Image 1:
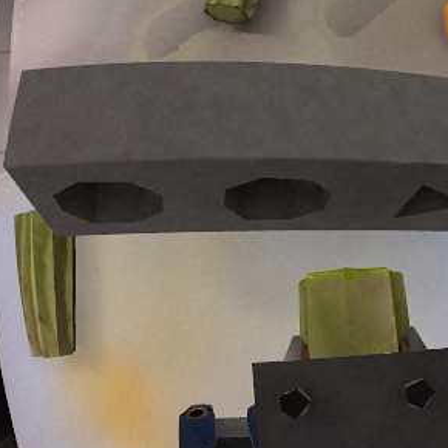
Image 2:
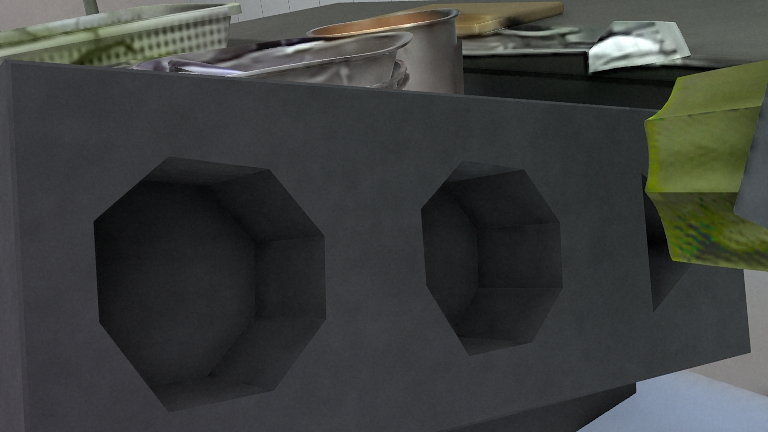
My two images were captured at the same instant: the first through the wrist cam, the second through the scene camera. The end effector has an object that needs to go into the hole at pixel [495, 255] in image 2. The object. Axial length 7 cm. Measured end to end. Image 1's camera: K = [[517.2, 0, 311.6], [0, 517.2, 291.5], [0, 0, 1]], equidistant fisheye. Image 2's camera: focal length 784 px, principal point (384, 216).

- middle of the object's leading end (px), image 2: (691, 170)
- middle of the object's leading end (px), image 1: (347, 276)
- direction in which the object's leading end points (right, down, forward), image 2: [-0.60, -0.01, 0.80]
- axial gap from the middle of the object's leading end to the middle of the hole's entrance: 36 mm
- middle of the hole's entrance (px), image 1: (275, 201)
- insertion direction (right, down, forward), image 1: [-0.07, -0.97, 0.22]
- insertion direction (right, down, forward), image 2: [-0.59, 0.08, 0.80]
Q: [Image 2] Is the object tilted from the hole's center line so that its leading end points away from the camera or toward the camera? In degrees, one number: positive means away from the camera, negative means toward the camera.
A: -1
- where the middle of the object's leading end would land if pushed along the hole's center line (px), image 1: (339, 186)
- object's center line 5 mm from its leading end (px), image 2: (714, 169)
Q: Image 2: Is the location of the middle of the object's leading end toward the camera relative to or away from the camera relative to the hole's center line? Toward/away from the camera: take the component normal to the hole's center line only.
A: away
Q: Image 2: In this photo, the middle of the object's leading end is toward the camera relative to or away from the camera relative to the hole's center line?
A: away
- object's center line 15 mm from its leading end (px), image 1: (351, 316)
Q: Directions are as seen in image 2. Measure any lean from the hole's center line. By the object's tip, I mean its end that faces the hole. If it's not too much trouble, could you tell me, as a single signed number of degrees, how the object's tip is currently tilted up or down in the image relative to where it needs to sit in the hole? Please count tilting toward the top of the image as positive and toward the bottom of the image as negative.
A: +5°
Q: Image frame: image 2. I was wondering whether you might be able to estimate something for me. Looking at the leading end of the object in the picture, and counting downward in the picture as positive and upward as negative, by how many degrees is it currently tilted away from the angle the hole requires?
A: -5°
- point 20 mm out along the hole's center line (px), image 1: (278, 247)
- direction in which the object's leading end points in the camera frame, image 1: [-0.07, -0.99, 0.13]
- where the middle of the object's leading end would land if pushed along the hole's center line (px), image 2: (558, 188)
